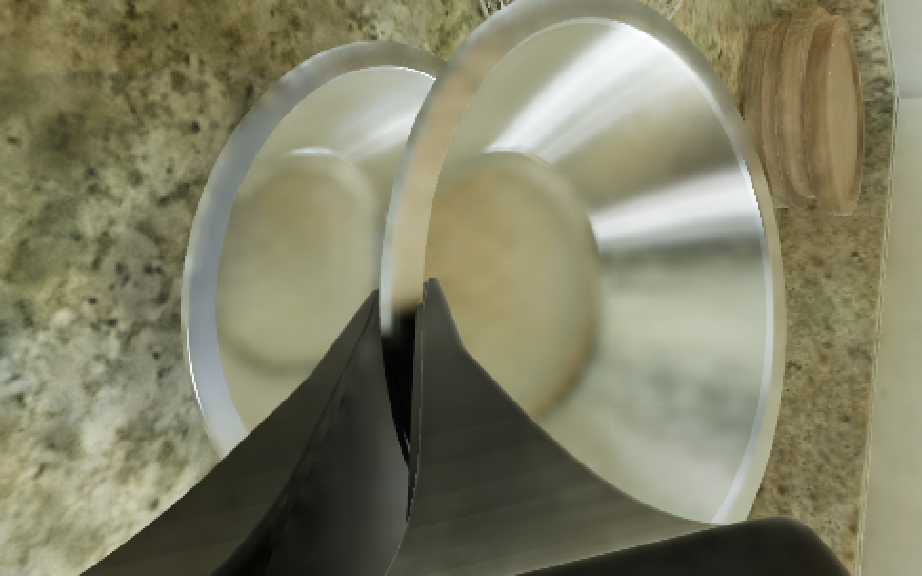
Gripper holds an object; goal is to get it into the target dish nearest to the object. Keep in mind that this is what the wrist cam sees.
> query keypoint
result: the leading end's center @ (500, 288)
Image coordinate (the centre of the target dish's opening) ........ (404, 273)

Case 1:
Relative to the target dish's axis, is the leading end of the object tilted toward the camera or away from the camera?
Away
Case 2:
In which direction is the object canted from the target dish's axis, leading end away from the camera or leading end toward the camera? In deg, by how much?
12° away
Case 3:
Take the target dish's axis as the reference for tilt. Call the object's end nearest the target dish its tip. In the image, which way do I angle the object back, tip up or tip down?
Tip up
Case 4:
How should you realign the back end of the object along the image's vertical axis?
Tilt it down
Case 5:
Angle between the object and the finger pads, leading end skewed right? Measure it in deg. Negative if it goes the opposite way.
-43
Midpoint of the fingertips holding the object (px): (407, 297)
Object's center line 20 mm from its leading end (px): (554, 288)
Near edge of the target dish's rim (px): (220, 252)
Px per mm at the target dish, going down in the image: 3.3
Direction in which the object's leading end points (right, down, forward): [-0.70, 0.13, 0.70]
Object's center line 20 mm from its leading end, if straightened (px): (563, 295)
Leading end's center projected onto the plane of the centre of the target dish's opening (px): (402, 277)
